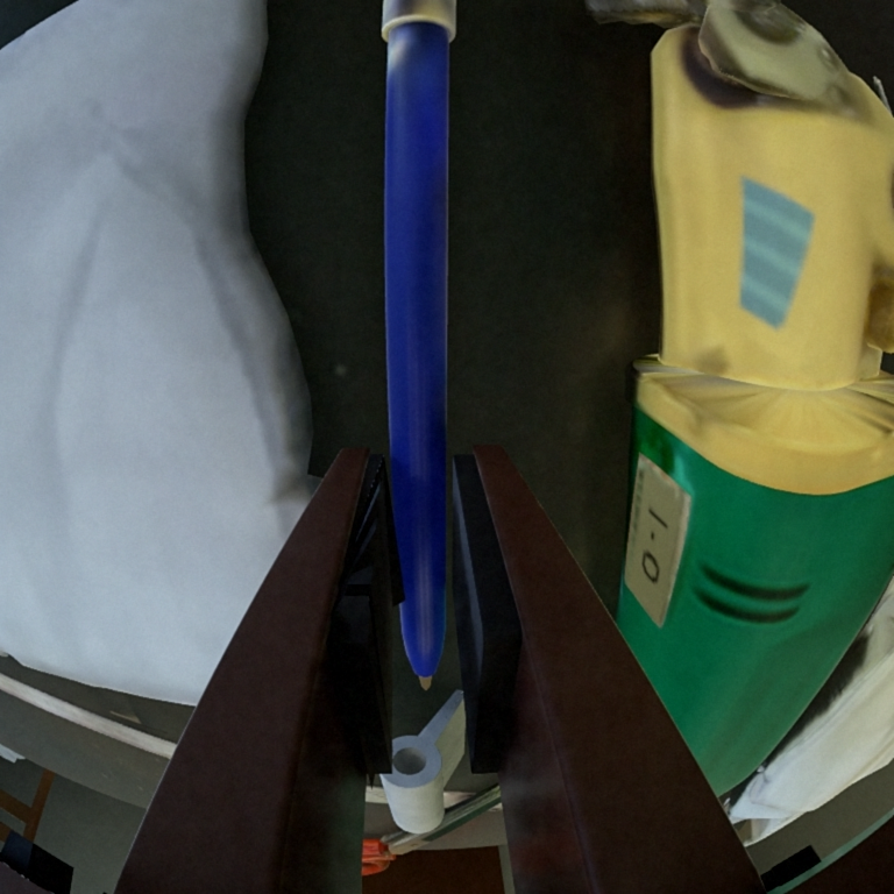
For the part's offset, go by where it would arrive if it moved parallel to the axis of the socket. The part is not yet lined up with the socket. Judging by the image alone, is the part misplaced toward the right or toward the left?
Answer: Toward the right

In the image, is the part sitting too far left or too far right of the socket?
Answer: Right

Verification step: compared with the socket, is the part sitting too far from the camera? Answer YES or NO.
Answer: YES
